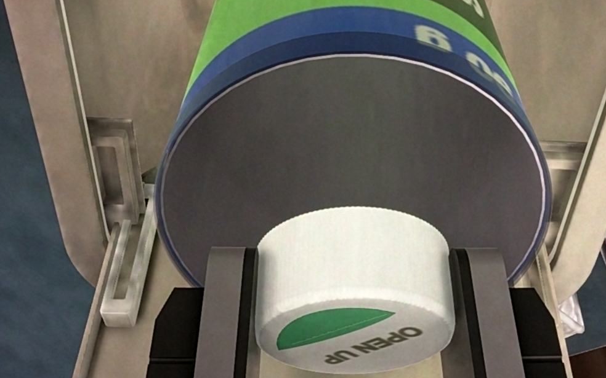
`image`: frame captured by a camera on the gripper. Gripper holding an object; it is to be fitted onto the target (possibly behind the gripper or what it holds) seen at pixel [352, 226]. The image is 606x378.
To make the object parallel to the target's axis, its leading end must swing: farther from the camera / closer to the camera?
Farther
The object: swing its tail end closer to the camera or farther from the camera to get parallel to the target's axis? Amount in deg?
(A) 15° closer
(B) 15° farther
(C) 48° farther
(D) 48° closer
A
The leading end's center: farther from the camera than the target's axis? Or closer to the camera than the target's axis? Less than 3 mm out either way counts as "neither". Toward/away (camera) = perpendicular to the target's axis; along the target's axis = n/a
neither
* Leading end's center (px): (352,257)
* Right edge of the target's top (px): (551,223)
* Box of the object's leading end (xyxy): [255, 205, 448, 299]
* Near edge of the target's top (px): (350,52)
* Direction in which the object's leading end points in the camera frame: [-0.02, -0.79, 0.61]
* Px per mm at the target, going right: 5.9
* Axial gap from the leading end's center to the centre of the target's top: 7 mm
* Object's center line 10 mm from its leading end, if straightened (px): (352,305)
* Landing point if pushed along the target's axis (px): (351,225)
